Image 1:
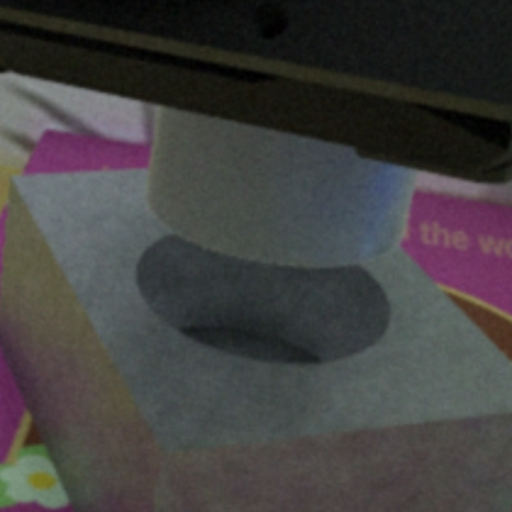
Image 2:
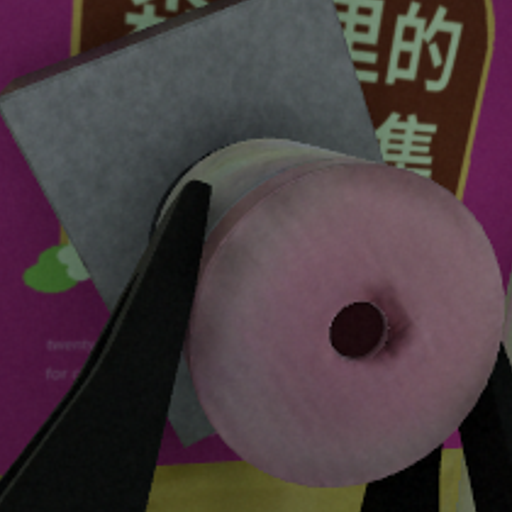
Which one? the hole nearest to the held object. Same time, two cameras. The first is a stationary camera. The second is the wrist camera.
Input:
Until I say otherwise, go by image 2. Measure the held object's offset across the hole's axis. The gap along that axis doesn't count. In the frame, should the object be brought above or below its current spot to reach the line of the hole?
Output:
Below

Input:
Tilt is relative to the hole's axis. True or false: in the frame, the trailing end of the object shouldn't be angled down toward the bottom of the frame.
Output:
False
